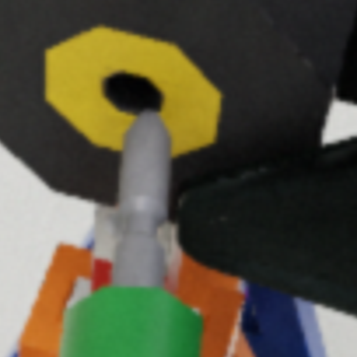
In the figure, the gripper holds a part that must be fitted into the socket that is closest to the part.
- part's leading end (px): [149, 117]
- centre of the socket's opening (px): [132, 96]
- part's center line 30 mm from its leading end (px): [135, 305]
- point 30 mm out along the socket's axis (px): [62, 290]
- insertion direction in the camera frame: [0.24, -0.81, 0.53]
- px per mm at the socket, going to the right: 8.1
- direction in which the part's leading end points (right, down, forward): [0.04, -0.78, 0.62]
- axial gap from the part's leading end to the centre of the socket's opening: 1 mm
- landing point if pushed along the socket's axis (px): [152, 109]
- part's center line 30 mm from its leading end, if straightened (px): [81, 313]
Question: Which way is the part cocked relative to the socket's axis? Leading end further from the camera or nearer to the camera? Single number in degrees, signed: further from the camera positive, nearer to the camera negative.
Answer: 8
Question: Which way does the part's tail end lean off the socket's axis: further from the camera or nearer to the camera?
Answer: nearer
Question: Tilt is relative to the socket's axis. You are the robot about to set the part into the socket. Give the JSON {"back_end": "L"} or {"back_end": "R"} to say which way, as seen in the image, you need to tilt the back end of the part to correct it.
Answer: {"back_end": "L"}
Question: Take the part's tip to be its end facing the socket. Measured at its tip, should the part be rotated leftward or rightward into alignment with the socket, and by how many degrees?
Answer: Rightward, 10°
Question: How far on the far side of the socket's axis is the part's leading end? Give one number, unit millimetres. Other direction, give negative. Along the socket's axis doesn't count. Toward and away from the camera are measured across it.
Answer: 1
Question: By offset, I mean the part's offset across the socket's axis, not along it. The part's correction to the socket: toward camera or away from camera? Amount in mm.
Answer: Toward camera, 1 mm.
